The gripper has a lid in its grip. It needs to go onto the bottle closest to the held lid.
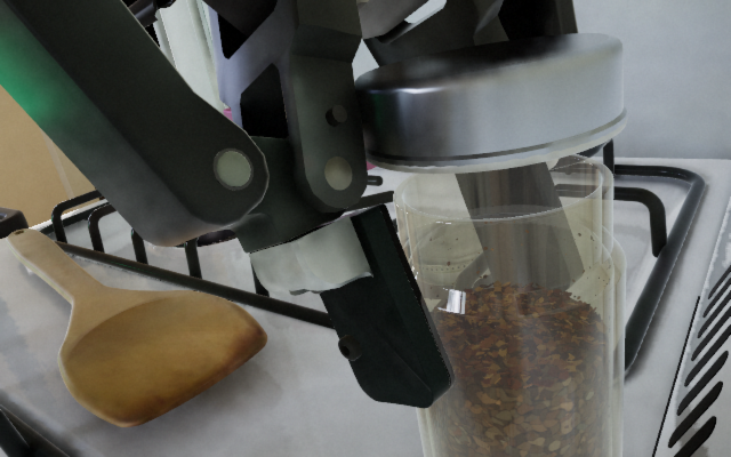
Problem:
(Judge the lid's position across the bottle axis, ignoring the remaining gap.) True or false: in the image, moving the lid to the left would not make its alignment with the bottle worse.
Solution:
False

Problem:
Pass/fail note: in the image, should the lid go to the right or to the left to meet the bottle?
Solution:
To the right

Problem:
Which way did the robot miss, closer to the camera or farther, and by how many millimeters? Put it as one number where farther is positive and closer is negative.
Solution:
+1.6 mm

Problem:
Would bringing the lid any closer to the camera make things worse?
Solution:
No
